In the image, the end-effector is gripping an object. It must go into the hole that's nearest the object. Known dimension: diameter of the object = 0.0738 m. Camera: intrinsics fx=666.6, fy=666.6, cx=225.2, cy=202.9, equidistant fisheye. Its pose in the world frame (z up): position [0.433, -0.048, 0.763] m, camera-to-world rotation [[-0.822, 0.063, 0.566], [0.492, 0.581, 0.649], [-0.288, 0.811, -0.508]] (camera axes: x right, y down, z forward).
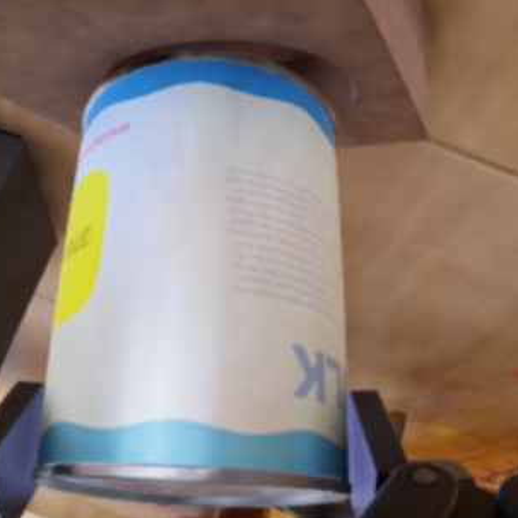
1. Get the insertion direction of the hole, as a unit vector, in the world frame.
[0.04, -0.41, -0.91]

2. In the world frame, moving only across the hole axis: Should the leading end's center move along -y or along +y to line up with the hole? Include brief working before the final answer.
Move right ≈ 5.4 mm, along [-0.81, 0.52, -0.27]
Move farther from the camera ≈ 0.6 mm, along [0.58, 0.75, -0.32]
y: 5.4 × 0.52 + 0.6 × 0.75 = 3.3 mm
Final answer: +y

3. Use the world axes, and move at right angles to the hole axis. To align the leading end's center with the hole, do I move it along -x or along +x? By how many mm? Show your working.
Move right ≈ 5.4 mm, along [-0.81, 0.52, -0.27]
Move farther from the camera ≈ 0.6 mm, along [0.58, 0.75, -0.32]
x: 5.4 × -0.81 + 0.6 × 0.58 = -4.0 mm
Final answer: -x, 4.0 mm

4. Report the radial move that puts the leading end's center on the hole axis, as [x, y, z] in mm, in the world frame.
[-4.0, 3.2, -1.6]

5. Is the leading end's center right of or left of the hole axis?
left

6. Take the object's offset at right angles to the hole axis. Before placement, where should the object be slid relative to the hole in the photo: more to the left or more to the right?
It should be slid more to the right.

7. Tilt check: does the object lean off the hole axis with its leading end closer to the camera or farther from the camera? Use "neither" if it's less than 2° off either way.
farther

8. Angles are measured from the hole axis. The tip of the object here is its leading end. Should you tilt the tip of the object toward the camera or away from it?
toward

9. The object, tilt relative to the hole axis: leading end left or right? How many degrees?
right, 1°

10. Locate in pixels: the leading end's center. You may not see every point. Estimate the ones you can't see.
[209, 135]

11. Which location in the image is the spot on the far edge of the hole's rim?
[226, 136]

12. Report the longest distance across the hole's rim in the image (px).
256 px

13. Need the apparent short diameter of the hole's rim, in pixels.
96 px

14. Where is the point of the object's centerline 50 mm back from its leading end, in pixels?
[201, 295]

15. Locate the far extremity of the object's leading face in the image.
[208, 198]

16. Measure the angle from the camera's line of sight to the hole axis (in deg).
68°

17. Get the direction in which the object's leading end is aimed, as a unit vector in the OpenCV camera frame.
[0.03, -0.87, 0.49]

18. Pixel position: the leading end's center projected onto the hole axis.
[227, 136]

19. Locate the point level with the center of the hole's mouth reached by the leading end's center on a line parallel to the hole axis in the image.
[210, 95]
